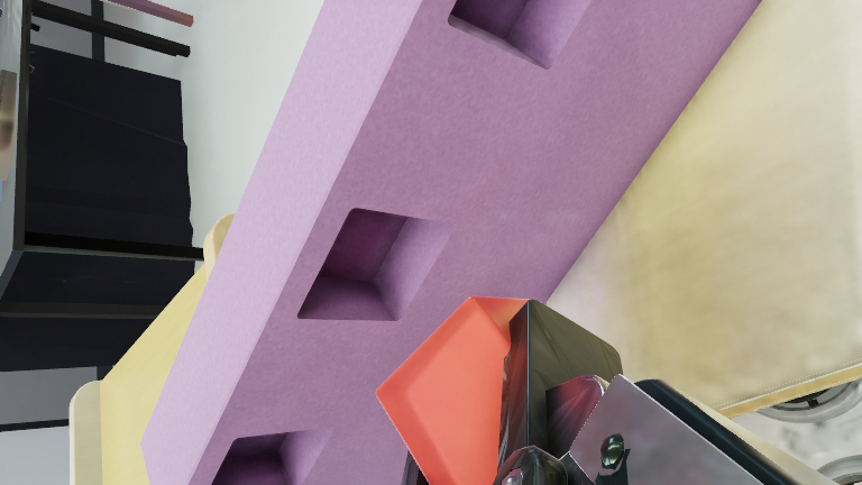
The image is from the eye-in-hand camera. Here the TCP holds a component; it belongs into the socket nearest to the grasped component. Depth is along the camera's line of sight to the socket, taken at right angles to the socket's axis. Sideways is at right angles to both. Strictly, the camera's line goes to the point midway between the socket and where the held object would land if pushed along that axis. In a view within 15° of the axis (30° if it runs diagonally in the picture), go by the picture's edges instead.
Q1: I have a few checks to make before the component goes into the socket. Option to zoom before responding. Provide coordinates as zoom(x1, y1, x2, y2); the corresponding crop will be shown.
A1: zoom(210, 30, 620, 440)
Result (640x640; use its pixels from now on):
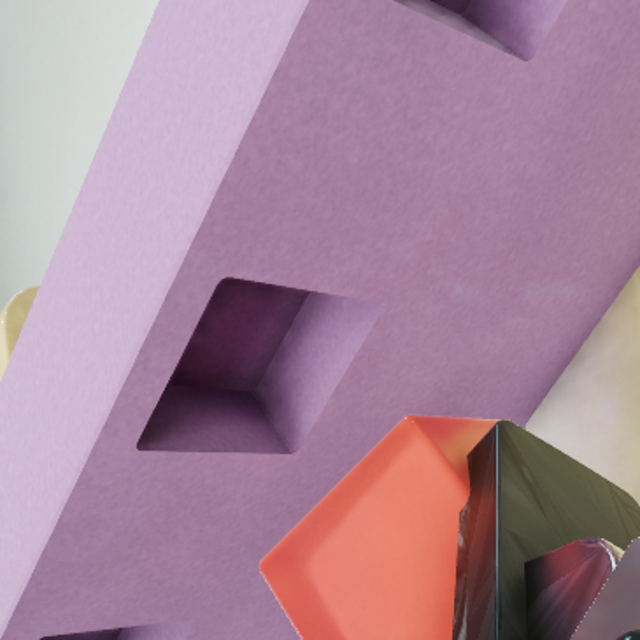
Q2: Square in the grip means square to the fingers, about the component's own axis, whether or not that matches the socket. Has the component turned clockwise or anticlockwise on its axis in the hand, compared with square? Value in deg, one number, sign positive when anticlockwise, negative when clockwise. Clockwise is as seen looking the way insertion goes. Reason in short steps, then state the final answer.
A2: Across its leading end, its midline runs from [317, 554] to [462, 413]
Square in the fingers, that would run from [329, 551] to [451, 414]
So it's rolled about 10° clockwise
Answer: -10
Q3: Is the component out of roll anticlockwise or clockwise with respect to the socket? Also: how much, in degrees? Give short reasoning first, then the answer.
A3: Across its leading end, its midline runs from [317, 554] to [462, 413]
Matched to the socket, that would run from [328, 552] to [452, 414]
So it's rolled about 10° clockwise
Answer: Clockwise, 10°
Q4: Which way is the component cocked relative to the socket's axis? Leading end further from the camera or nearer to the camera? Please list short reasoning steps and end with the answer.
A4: If it were straight, the component would be seen about 59° from end-on
It's seen about 72° from end-on
Its back end leans 72 - 59 = 13° further from the camera, so its leading end points nearer to the camera
Answer: Nearer
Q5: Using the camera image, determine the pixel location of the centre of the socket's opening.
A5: [263, 375]
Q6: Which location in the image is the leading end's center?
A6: [387, 486]
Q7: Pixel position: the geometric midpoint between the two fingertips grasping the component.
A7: [471, 557]
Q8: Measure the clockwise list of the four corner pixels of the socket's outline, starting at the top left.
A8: [221, 275], [386, 303], [296, 454], [133, 450]
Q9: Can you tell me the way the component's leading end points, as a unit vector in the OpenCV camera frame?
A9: [-0.54, -0.72, 0.45]
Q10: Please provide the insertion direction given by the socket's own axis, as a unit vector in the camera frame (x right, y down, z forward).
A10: [-0.48, -0.60, 0.63]
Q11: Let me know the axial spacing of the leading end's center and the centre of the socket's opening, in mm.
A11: 28.5 mm
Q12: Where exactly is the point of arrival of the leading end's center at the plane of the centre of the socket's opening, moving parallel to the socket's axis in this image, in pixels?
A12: [292, 355]
